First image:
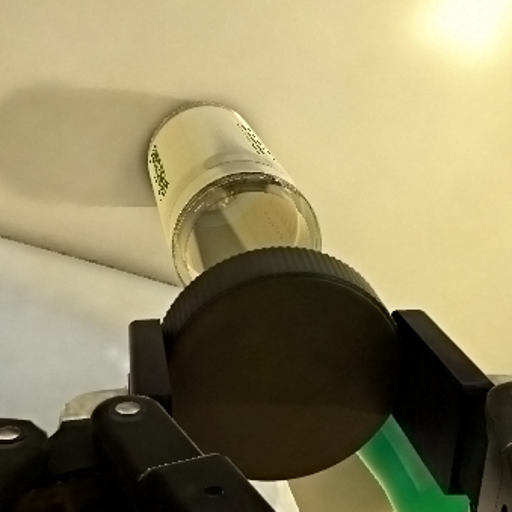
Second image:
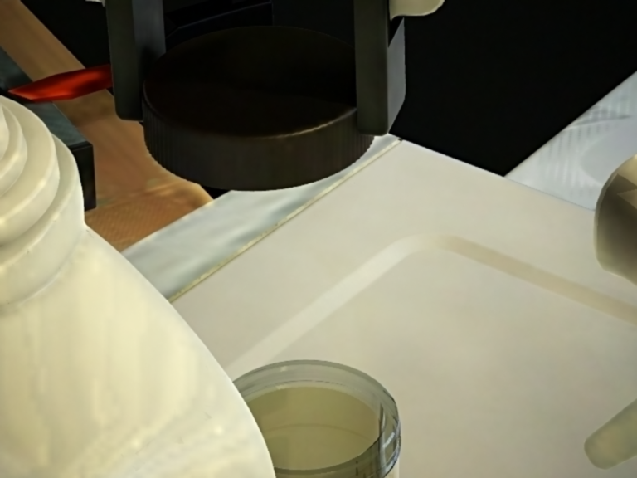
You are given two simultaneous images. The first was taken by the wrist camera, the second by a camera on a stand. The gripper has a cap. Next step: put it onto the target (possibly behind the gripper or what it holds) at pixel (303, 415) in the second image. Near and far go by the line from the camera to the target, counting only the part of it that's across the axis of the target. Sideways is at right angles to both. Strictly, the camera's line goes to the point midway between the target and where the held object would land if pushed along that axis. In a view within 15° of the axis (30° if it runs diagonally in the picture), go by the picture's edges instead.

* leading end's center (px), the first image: (270, 354)
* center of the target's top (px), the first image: (249, 252)
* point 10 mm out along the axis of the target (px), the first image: (255, 265)
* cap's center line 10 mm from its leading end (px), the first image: (280, 378)
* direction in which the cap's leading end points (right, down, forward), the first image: [-0.05, -0.47, 0.88]
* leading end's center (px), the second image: (260, 130)
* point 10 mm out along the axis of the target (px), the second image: (302, 381)
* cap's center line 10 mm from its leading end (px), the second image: (258, 90)
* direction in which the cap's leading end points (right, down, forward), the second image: [0.03, 0.83, 0.55]
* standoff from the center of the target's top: 72.9 mm
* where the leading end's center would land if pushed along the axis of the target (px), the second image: (270, 392)
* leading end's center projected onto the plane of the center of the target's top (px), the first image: (218, 233)

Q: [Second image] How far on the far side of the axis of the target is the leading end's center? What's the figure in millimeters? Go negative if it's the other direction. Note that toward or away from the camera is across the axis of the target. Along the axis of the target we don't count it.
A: 9.0

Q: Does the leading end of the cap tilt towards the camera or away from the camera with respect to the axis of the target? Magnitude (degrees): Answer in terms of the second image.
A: 0°

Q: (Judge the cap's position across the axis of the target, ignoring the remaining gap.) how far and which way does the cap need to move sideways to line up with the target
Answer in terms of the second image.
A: 7.6 mm right

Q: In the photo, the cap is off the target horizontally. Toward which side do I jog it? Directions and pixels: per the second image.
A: The right side

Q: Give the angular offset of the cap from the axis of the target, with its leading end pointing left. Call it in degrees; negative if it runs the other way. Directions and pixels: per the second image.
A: -1
